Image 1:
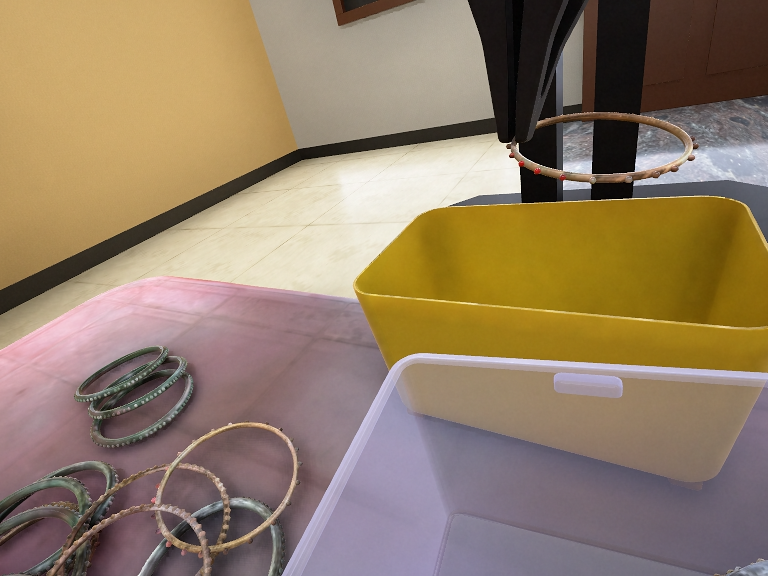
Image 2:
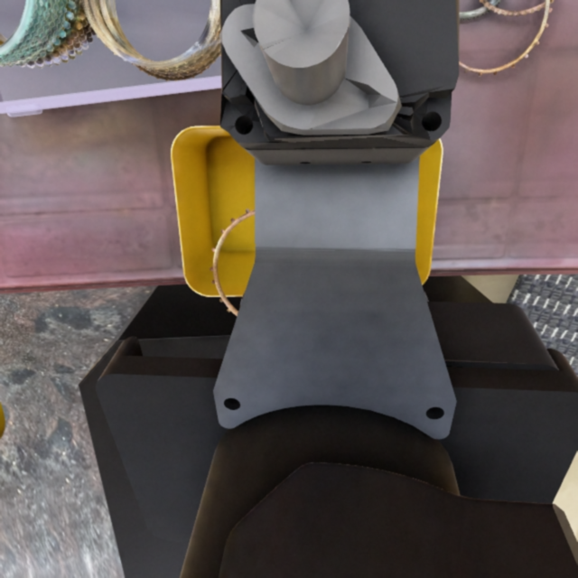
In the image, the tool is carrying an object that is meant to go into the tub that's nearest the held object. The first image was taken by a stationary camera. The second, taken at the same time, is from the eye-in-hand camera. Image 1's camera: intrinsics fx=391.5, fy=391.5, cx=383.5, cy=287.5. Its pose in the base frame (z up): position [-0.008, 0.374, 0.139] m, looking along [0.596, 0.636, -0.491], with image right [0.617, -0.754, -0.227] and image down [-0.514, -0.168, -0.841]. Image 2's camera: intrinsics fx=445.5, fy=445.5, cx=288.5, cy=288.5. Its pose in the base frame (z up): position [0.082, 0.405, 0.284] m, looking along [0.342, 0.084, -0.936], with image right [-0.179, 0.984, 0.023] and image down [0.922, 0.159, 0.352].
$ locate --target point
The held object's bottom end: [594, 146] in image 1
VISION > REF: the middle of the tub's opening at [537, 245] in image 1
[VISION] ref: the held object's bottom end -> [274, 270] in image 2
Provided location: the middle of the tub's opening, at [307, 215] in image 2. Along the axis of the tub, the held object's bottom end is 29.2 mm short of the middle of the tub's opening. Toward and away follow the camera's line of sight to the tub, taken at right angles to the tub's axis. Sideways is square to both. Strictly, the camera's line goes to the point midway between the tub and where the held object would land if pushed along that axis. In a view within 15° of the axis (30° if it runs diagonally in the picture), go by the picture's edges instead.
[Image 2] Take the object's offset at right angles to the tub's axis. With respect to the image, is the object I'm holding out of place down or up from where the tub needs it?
down
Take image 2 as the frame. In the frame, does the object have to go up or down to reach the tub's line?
It has to go up in the frame.
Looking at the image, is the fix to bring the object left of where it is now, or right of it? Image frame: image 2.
The fix is to bring it right.
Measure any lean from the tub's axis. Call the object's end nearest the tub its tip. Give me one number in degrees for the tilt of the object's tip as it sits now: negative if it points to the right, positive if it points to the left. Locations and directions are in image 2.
-9°
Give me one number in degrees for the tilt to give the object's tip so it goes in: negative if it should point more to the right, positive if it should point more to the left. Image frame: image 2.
+9°
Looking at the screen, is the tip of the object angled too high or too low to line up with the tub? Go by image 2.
Too low
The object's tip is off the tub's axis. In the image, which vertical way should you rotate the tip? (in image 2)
Up
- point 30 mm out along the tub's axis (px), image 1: [534, 165]
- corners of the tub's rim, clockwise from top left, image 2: [171, 129], [443, 127], [425, 290], [187, 294]
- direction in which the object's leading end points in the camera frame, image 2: [0.13, -0.24, 0.96]
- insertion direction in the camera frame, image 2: [-0.02, -0.35, 0.94]
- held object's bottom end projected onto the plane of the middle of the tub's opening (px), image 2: [275, 252]
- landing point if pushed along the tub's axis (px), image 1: [591, 224]
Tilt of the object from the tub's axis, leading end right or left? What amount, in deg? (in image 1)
left, 8°
